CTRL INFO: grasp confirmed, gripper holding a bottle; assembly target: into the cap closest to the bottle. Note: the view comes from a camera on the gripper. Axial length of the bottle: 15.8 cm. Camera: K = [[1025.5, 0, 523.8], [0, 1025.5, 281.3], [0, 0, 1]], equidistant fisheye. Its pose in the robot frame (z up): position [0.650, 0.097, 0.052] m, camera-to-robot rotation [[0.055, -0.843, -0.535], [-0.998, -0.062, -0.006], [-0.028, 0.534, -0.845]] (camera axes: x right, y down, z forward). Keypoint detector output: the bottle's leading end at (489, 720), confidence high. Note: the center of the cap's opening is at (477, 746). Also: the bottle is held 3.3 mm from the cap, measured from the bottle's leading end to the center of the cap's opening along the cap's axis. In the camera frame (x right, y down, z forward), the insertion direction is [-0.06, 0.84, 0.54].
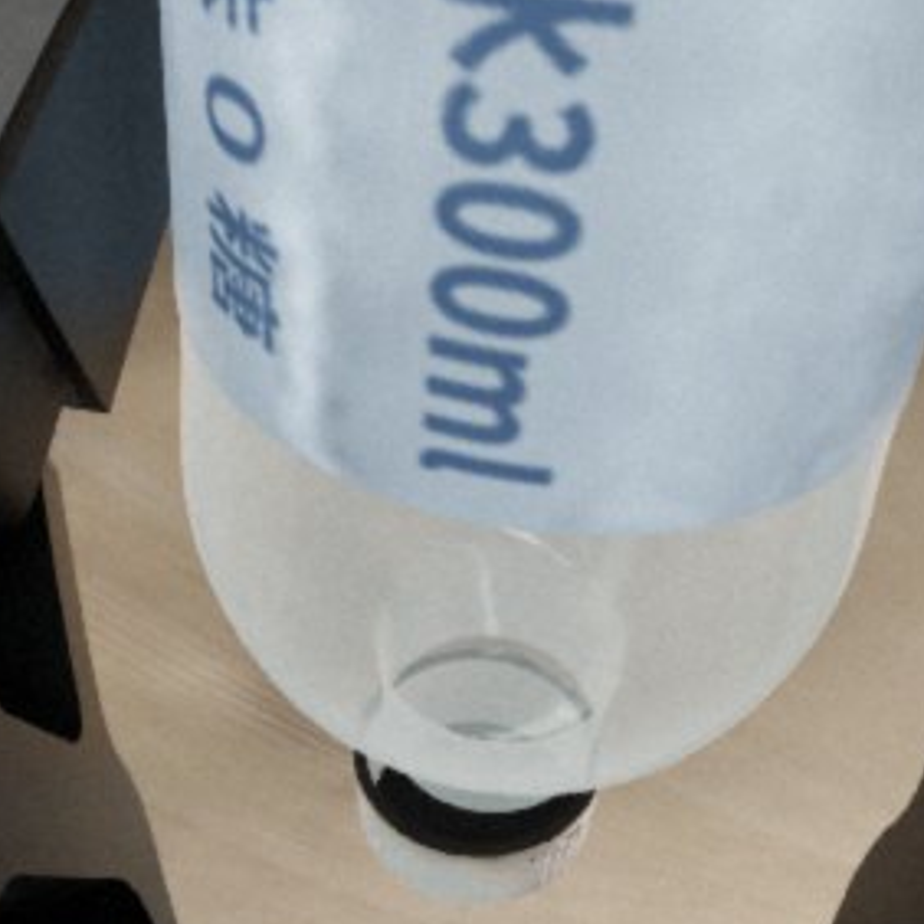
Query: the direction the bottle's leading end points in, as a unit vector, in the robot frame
[-1.00, 0.04, -0.05]
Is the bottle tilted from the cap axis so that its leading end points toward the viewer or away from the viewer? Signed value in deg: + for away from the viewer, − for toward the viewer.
2.6
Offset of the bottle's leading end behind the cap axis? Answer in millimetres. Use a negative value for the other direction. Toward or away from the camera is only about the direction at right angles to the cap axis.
2.0
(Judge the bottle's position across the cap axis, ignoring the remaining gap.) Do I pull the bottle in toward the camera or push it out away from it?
Pull it in toward the camera, 2.0 mm.
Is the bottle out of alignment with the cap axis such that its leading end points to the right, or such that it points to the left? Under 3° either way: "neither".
neither
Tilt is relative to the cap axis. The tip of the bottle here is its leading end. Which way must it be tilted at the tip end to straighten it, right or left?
right
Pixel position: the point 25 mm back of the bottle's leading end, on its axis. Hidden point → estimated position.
(506, 601)
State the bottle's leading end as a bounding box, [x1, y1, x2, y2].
[385, 636, 593, 812]
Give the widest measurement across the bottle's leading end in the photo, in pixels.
209
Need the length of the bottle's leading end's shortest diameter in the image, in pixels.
175
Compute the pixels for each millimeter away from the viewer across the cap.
6.7
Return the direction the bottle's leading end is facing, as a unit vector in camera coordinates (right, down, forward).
[-0.09, 0.81, 0.58]
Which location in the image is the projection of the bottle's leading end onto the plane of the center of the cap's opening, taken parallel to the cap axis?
(489, 733)
